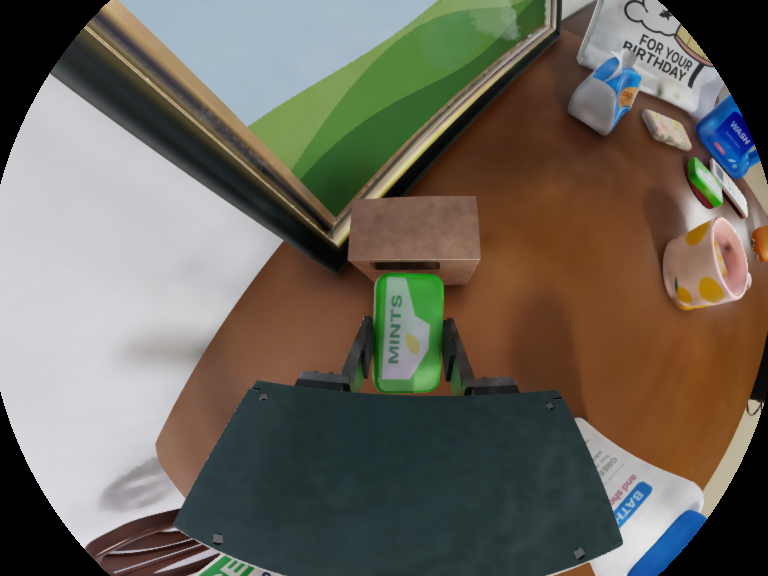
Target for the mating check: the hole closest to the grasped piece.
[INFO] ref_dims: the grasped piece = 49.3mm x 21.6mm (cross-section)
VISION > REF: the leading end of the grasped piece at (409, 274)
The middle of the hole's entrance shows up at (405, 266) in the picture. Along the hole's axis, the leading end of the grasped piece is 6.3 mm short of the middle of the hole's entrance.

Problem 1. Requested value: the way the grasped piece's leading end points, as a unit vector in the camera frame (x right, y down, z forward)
[0.03, -1.00, 0.04]
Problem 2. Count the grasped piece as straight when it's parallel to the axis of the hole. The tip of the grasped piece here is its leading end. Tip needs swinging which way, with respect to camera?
Away from the camera.
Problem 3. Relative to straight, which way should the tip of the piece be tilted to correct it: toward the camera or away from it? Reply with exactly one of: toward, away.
away
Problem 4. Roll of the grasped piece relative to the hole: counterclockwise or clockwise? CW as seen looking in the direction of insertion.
clockwise
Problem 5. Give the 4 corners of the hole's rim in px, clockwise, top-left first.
(368, 262), (440, 261), (439, 269), (375, 269)
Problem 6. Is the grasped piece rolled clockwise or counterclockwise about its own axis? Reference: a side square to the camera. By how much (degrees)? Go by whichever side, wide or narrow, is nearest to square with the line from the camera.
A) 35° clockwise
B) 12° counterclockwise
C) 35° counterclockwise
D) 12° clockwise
D
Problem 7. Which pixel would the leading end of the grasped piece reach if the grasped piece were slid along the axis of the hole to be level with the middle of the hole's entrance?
(409, 265)
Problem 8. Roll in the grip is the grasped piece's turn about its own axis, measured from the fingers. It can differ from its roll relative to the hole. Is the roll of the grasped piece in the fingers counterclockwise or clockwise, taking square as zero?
clockwise
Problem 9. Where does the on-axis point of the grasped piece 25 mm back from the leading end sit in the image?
(408, 308)
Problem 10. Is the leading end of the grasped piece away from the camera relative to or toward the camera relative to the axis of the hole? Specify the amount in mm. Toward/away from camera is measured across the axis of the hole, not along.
Hard to tell from this view: somewhere between 13.0 mm toward and 1.0 mm away. A closer look or another angle would help.
